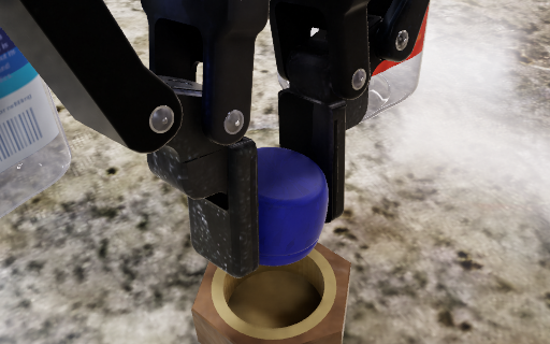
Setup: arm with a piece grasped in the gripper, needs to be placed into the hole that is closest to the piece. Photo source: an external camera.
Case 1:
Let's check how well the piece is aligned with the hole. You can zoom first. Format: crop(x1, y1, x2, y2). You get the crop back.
crop(160, 84, 420, 344)
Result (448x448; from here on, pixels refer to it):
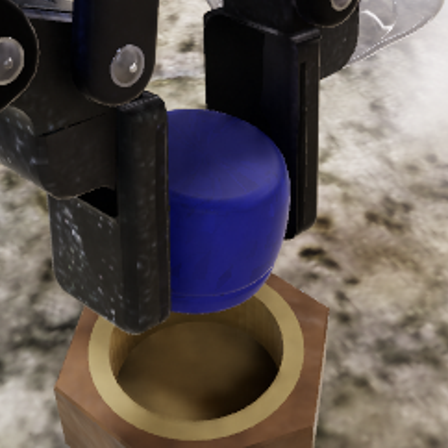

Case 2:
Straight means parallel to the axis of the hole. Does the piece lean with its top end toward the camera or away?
away

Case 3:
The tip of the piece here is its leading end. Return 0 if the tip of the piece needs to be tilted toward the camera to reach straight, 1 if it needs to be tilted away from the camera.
1

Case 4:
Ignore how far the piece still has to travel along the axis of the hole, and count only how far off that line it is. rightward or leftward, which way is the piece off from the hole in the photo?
leftward

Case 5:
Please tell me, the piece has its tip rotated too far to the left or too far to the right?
Too far to the left.

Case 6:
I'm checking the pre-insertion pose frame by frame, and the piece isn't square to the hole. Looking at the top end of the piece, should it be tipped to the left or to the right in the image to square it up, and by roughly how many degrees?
To the left, about 10°

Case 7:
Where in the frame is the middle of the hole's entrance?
(195, 345)

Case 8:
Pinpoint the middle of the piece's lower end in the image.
(184, 253)

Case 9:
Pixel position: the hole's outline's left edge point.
(108, 350)

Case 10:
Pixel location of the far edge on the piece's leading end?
(180, 197)

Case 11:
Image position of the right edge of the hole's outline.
(283, 339)

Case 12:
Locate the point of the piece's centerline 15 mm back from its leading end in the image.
(195, 187)

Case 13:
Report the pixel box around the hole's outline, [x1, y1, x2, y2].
[108, 278, 283, 421]

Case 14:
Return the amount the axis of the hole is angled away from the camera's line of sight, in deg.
37

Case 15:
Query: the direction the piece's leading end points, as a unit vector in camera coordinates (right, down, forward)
[-0.13, 0.79, 0.60]

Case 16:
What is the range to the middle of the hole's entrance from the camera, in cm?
18.9 cm

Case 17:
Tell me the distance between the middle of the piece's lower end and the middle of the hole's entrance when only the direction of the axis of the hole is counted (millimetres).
24.0

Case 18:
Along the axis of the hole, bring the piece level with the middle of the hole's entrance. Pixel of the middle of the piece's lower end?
(189, 340)

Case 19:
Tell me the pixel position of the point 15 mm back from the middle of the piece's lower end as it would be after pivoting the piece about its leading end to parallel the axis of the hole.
(180, 191)
